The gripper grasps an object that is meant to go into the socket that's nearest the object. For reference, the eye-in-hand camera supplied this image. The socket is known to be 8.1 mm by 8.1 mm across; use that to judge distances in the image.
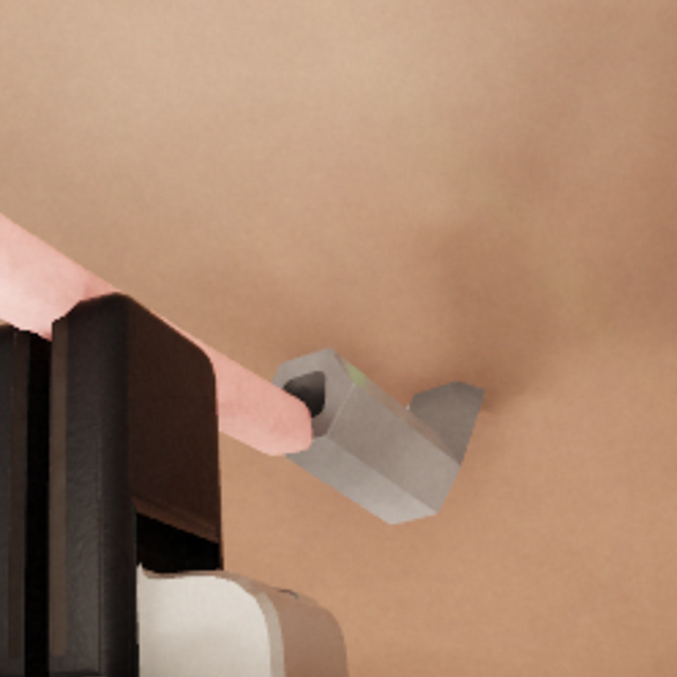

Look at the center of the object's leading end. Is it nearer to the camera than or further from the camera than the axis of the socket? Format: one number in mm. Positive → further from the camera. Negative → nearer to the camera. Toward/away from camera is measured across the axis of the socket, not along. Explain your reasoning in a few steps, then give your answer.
Leading end at [292, 432], socket at [302, 397]
Gap along the axis ≈ 1.3 mm
Pushed straight in, it lands at [297, 435]
Its miss has a component of 18.8 px nearer to the camera
Scale that way ≈ 4.8 px/mm
Offset = 18.8 / 4.8 = 3.9 mm
Answer: -3.9
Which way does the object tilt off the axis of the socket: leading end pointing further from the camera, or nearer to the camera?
Further
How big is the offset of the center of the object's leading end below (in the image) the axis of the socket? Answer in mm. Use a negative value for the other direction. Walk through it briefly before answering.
Leading end at [292, 432], socket at [302, 397]
Gap along the axis ≈ 1.3 mm
Pushed straight in, it lands at [297, 435]
Its miss has a component of 33.6 px toward the bottom of the picture
Scale that way ≈ 6.79 px/mm
Offset = 33.6 / 6.79 = 4.9 mm
Answer: 4.9
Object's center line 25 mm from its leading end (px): [216, 391]
